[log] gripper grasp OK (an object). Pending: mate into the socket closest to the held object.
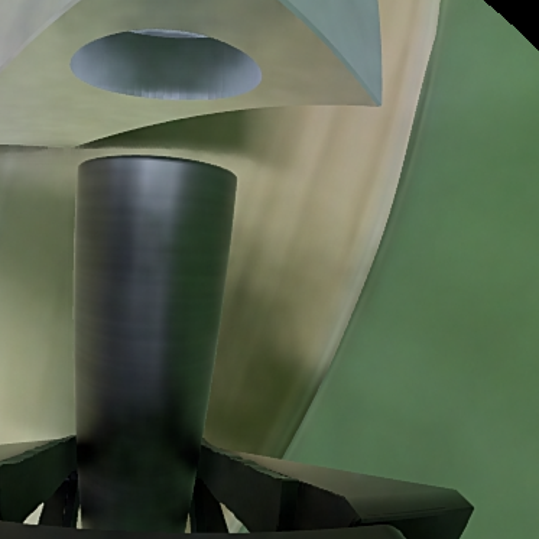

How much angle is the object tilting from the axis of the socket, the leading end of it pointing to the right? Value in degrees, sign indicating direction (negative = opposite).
0
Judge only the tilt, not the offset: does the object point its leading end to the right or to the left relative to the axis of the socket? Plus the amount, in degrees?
0 degrees
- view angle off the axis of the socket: 66 degrees
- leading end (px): (157, 168)
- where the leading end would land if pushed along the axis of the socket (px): (163, 91)
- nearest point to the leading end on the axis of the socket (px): (158, 159)
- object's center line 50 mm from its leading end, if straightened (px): (142, 389)
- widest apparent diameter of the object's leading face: 160 px
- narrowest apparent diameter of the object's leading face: 24 px
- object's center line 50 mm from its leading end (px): (141, 389)
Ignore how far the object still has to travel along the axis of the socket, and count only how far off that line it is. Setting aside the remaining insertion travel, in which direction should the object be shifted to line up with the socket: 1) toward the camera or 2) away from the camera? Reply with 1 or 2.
1
